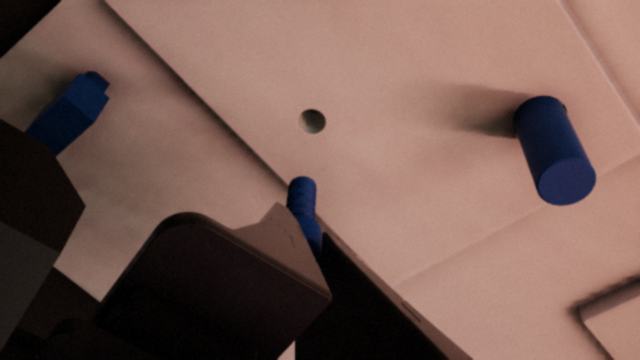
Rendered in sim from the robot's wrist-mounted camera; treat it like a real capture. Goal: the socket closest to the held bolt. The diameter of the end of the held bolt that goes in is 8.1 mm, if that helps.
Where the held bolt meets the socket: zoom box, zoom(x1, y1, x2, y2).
zoom(180, 80, 370, 270)
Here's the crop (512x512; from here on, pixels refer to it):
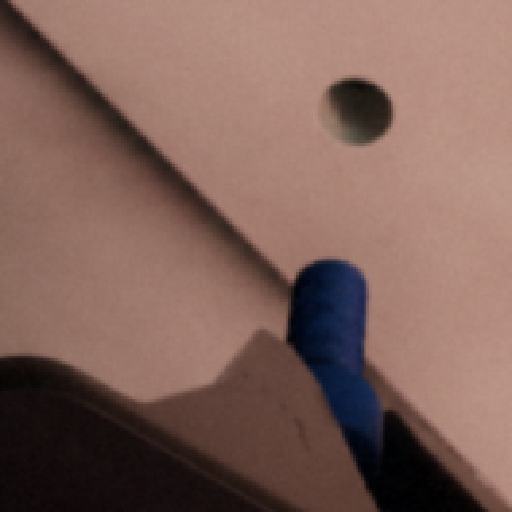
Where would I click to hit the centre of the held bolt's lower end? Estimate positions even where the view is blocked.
(330, 289)
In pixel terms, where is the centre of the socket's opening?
(354, 112)
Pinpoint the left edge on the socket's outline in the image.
(317, 108)
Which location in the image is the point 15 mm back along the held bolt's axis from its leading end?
(321, 377)
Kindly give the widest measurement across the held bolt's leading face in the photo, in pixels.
76 px
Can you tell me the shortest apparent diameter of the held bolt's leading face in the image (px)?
61 px
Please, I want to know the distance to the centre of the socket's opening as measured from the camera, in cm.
22.7 cm
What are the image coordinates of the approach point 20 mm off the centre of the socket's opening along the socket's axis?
(343, 201)
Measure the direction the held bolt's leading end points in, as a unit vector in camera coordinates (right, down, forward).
[0.04, -0.58, 0.81]
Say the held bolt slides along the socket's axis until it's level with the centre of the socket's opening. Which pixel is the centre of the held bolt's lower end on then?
(350, 130)
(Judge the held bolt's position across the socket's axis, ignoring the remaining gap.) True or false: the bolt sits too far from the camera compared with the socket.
True
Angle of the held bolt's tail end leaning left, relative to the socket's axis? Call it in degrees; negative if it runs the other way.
-1
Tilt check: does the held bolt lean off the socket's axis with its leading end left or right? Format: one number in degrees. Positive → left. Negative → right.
1
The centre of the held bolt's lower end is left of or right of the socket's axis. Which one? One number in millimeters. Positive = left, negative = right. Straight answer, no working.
0.3
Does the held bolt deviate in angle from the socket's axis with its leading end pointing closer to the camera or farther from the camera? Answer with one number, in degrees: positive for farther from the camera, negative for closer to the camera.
-1
